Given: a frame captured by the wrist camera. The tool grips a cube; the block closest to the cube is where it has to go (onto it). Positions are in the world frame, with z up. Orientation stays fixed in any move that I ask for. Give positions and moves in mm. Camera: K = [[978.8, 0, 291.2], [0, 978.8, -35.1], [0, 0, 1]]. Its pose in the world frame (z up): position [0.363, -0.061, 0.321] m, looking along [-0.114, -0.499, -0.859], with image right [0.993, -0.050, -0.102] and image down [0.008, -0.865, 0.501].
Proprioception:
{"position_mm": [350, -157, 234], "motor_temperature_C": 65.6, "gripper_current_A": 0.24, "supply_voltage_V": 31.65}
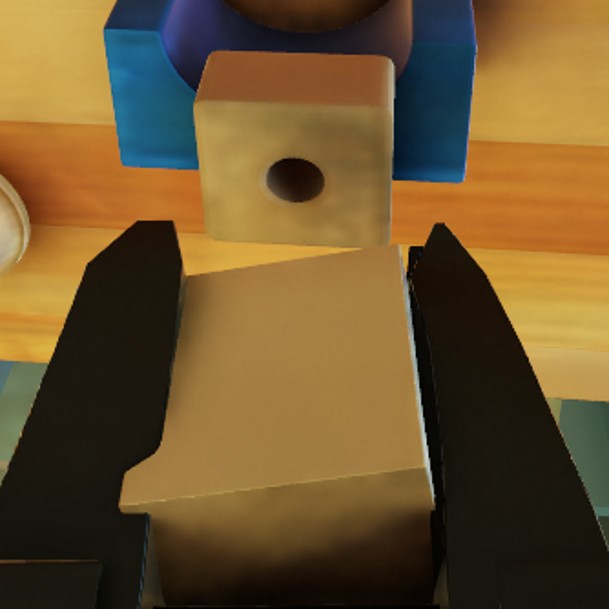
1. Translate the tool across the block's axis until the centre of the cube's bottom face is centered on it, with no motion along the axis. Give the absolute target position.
[346, -159, 234]

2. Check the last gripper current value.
0.24 A
